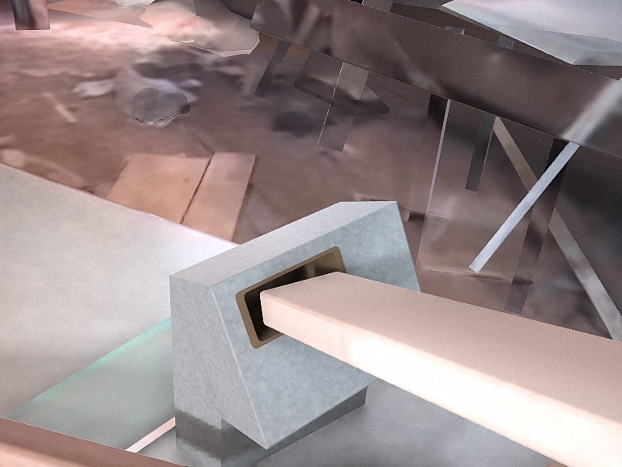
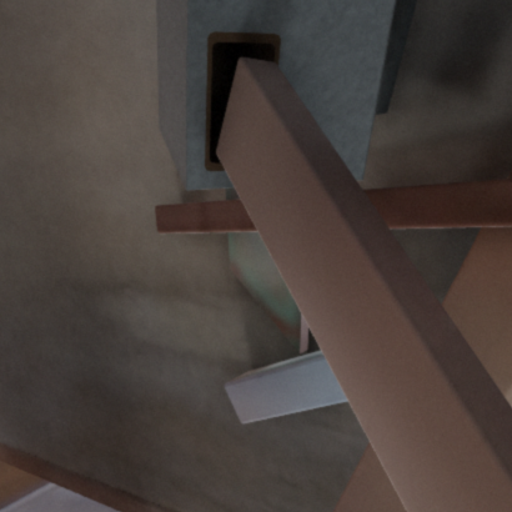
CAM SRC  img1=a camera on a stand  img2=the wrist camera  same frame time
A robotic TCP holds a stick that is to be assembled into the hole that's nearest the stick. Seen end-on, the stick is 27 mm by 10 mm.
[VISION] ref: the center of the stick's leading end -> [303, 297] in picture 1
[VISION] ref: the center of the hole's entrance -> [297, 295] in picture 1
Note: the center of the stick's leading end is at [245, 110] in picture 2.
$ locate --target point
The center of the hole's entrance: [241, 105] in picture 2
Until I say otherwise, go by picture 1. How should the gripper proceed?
Swing the stick's rear end 2.9° up in the image, pivoting on its leading end. Roll it 10.0° counterclockwise, as seen from its rear end. Then push it straight in.
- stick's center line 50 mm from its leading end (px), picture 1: [413, 335]
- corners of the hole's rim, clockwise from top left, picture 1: [242, 294], [333, 251], [347, 297], [259, 343]
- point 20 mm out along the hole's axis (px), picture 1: [335, 304]
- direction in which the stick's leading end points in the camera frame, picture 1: [-0.51, -0.08, 0.86]
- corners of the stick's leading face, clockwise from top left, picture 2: [239, 56], [278, 62], [251, 158], [215, 154]
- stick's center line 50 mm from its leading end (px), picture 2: [319, 232]
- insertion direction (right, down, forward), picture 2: [-0.42, -0.69, 0.59]
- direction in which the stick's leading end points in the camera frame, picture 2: [-0.45, -0.71, 0.54]
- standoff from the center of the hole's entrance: 0.3 cm
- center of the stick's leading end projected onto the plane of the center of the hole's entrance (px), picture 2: [242, 104]
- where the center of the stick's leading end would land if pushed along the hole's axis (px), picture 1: [298, 296]
